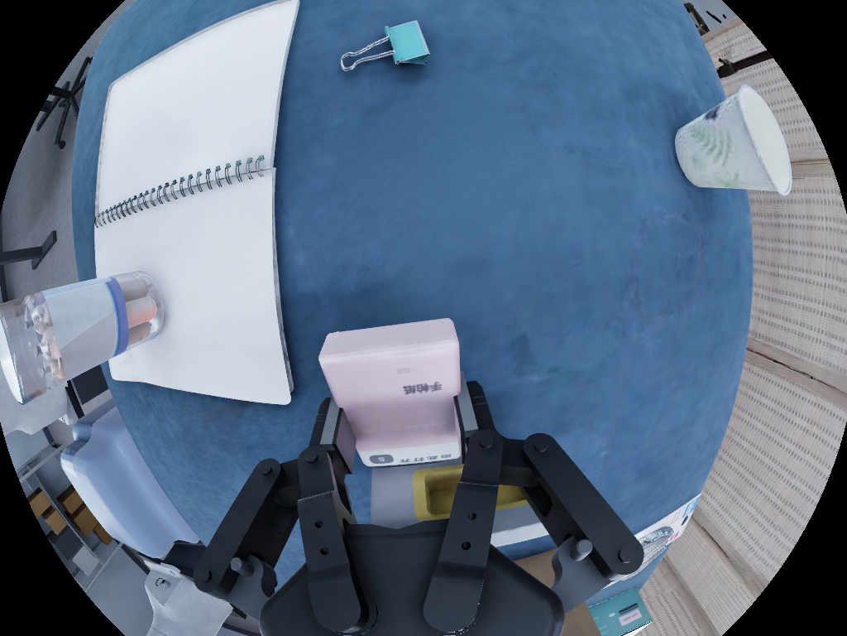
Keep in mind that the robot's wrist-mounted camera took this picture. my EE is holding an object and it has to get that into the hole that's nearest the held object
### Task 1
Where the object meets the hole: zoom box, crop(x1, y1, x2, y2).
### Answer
crop(250, 216, 670, 636)
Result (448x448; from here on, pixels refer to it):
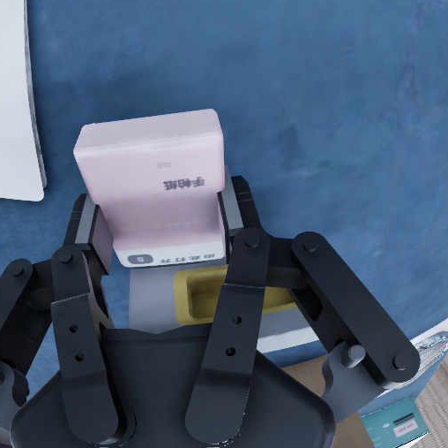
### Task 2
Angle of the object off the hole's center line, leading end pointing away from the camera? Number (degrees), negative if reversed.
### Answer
-5
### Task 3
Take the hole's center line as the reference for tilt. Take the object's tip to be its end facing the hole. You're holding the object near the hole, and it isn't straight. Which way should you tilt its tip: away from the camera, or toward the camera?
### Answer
away
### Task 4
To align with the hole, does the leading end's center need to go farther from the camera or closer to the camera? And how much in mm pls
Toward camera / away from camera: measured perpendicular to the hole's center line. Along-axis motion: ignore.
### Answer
Closer, 26.9 mm
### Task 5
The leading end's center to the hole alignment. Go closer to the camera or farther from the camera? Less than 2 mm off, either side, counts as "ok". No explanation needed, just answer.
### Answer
Closer
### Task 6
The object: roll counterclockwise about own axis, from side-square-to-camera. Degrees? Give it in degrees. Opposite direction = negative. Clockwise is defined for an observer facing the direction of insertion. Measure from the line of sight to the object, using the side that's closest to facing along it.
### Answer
-10
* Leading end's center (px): (173, 248)
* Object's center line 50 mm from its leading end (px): (156, 178)
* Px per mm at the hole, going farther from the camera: 1.9
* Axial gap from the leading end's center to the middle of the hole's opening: 1.2 mm
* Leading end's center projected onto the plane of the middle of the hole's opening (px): (173, 250)
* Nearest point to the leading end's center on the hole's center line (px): (246, 287)
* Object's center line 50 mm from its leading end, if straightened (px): (156, 185)
